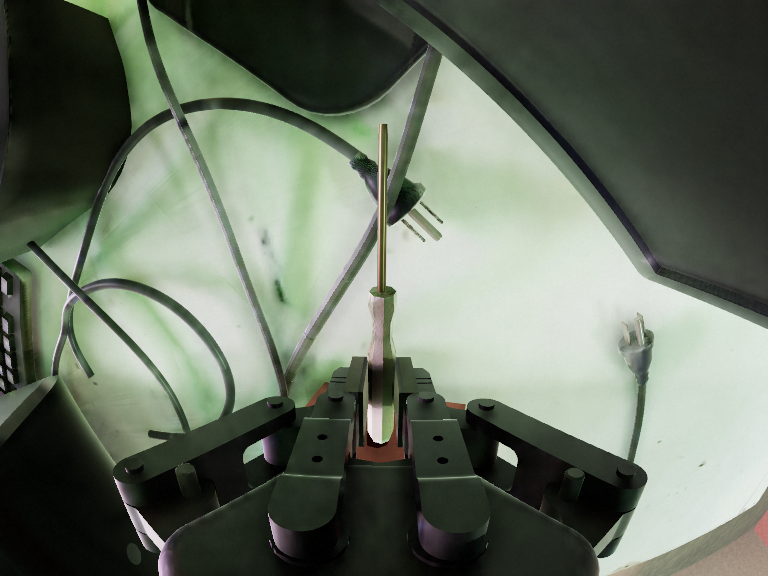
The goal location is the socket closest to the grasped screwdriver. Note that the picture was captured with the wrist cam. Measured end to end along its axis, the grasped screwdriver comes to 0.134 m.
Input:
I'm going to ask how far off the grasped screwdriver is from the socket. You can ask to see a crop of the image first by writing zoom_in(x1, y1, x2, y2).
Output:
zoom_in(300, 340, 470, 510)
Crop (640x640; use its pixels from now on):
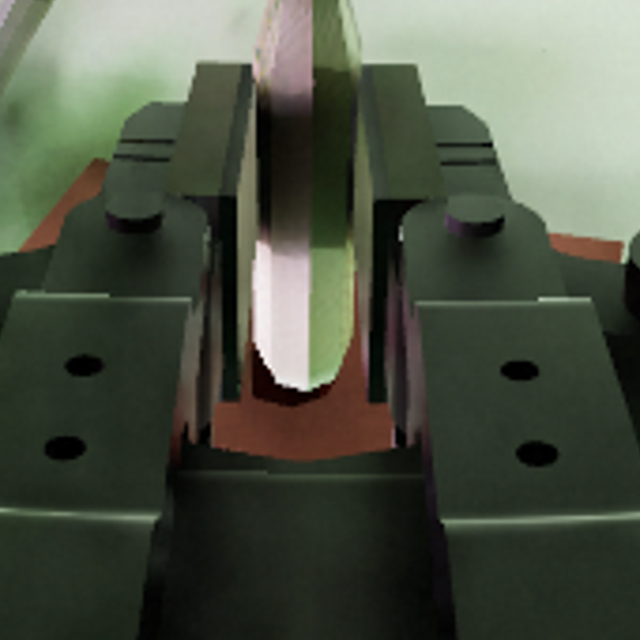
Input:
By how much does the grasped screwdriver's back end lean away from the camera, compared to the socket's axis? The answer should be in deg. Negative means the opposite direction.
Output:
-8
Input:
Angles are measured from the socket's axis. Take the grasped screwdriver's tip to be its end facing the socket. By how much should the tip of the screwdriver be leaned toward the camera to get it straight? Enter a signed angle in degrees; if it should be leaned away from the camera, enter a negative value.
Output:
8°
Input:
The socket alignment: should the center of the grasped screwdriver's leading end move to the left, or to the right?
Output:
Left
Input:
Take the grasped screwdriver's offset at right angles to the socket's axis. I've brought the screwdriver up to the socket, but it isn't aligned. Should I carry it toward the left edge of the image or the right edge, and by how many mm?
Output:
The left edge, 1.9 mm
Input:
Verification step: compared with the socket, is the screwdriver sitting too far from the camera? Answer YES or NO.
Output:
NO
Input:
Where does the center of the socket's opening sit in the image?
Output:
(288, 372)
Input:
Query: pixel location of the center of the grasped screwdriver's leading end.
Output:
(303, 358)
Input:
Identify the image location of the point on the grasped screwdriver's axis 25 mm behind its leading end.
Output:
(303, 214)
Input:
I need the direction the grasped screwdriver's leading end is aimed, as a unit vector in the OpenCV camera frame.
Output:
[-0.01, 0.90, 0.43]
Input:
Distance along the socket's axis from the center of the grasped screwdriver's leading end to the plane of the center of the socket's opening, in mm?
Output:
8.3 mm
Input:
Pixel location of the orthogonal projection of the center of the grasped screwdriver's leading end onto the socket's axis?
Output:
(287, 325)
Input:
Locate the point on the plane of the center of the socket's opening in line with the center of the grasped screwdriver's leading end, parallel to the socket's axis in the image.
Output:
(303, 406)
